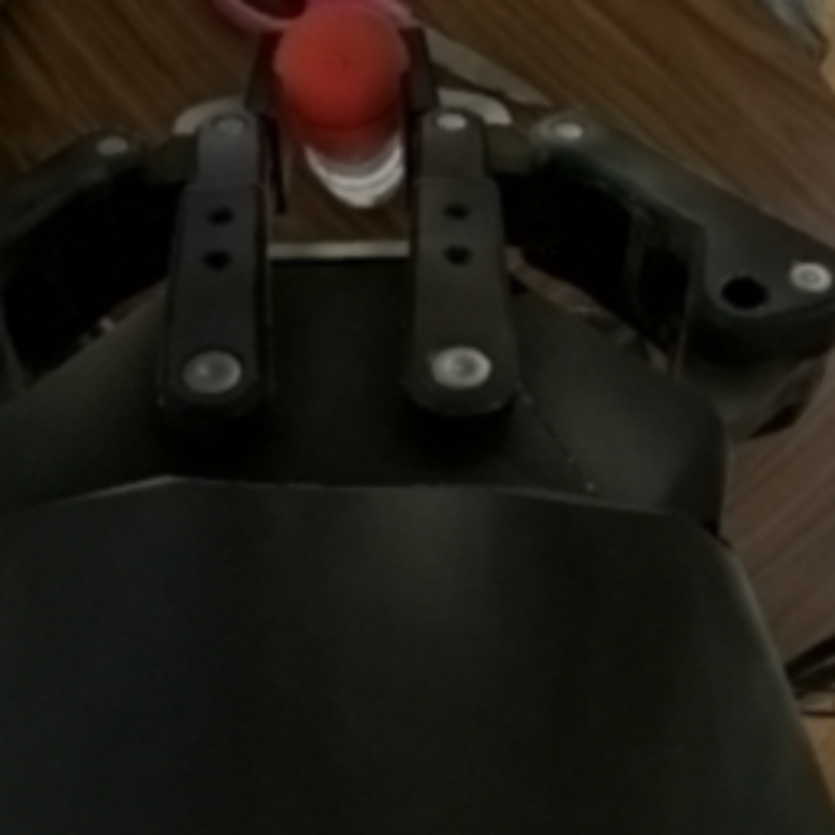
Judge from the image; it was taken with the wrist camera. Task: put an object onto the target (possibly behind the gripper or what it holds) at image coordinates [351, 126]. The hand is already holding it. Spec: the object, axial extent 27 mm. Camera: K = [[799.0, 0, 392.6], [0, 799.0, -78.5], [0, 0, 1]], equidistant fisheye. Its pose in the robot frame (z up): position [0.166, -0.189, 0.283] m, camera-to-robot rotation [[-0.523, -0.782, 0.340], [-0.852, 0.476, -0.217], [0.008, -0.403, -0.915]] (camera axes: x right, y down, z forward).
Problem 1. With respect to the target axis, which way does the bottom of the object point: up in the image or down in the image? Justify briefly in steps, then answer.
Bottom at (345, 101)
20 mm back along its center line: (342, 73)
If it were straight, that would be at (340, 82)
The difference has a component of 9.8 px up in the image
At about 4.91 px/mm, that's 9.8 / 4.91 = 2.0 mm
Its back end leans asin(2.0 / 20) = 6° that way, so its bottom points down in the image
Final answer: down
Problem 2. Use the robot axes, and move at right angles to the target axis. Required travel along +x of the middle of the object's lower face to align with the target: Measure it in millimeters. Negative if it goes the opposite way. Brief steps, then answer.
Move right ≈ 1.1 mm, along [-0.52, -0.85, 0.00]
Move down in the image ≈ 4.5 mm, along [-0.85, 0.52, 0.00]
x: 1.1 × -0.52 + 4.5 × -0.85 = -4.4 mm
Final answer: -4.4
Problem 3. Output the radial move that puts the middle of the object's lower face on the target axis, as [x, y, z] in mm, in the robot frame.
[-4.4, 1.5, 0.0]
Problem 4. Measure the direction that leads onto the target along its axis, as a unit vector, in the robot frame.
[0.00, 0.00, -1.00]
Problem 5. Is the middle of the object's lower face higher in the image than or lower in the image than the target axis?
higher
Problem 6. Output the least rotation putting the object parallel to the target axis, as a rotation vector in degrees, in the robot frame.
[-4, -5, 0]
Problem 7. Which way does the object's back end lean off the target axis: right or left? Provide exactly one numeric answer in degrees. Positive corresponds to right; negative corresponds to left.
+1
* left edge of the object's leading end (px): (286, 100)
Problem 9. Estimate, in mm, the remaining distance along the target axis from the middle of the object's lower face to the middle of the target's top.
Can't tell exactly when looking along the axis: probably 0 to 19 mm. A look from the side would settle it.
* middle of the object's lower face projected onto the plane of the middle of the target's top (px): (347, 107)
